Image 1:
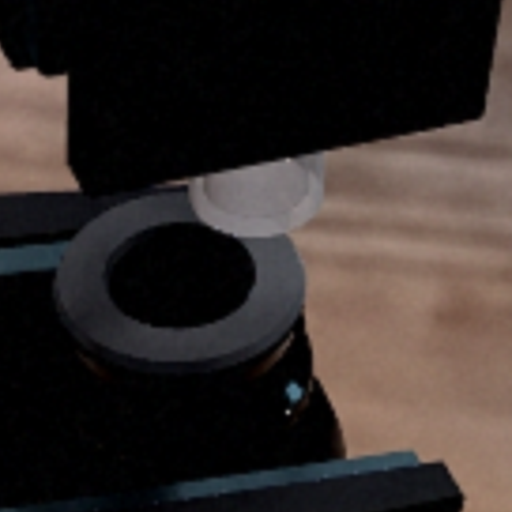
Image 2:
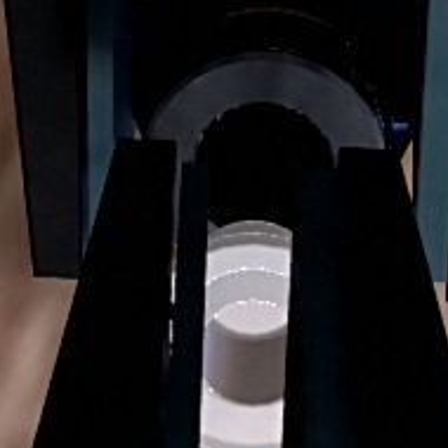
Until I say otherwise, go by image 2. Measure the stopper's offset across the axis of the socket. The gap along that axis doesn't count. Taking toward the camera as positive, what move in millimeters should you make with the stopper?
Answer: 6 mm
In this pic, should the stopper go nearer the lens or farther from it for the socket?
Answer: Nearer
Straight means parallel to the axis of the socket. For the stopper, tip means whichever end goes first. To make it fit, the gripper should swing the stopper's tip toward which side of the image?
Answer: Right
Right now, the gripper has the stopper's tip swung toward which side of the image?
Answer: Left
